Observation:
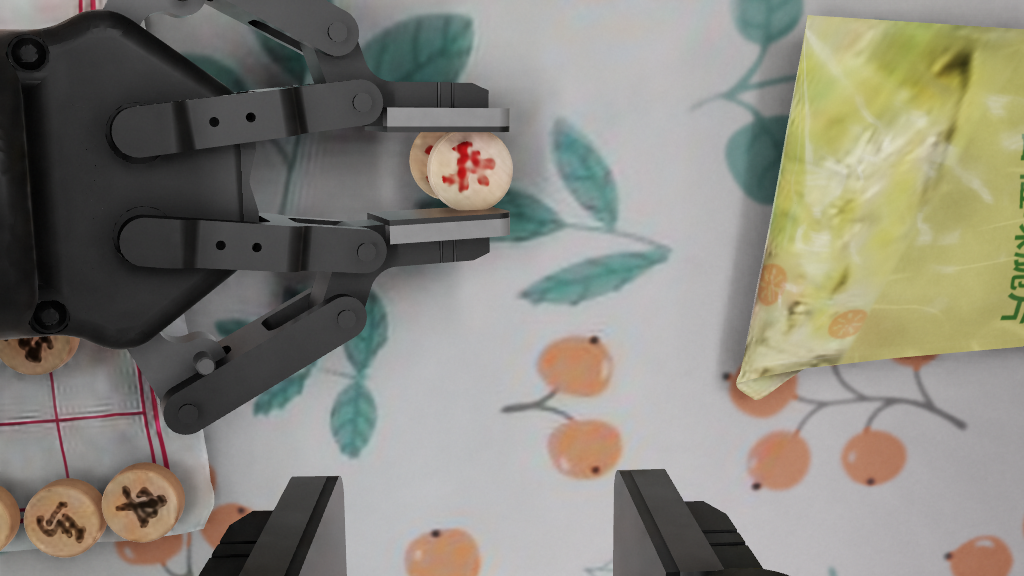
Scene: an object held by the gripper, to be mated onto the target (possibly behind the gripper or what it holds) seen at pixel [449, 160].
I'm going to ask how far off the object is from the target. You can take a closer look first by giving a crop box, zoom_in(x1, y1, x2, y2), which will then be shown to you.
zoom_in(350, 50, 570, 270)
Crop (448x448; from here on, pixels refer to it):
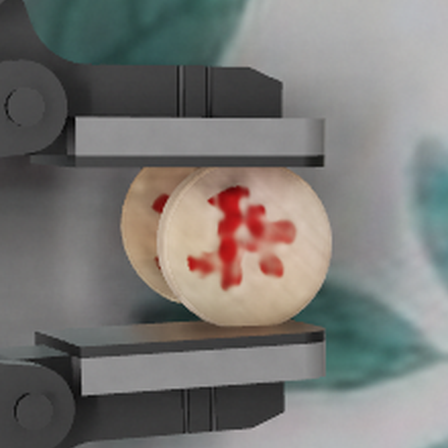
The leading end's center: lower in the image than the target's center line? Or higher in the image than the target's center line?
Lower
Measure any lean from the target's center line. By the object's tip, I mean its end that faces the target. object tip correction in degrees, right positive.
9
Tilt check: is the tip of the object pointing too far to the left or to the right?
left
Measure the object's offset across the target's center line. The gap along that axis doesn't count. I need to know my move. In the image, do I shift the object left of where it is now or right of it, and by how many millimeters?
Left of it, 6 mm
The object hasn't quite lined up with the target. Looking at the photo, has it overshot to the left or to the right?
It has overshot to the right.
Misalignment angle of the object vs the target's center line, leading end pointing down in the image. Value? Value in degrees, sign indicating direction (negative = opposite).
0
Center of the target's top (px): (202, 226)
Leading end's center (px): (239, 241)
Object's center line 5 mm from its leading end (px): (244, 243)
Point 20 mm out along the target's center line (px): (199, 233)
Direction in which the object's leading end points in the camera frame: [-0.19, -0.17, 0.97]
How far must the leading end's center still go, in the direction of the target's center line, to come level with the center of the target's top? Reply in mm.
Unclear when looking along the axis: roughly 0 to 25 mm. A look from the side would help.
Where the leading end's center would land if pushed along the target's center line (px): (239, 237)
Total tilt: 9°
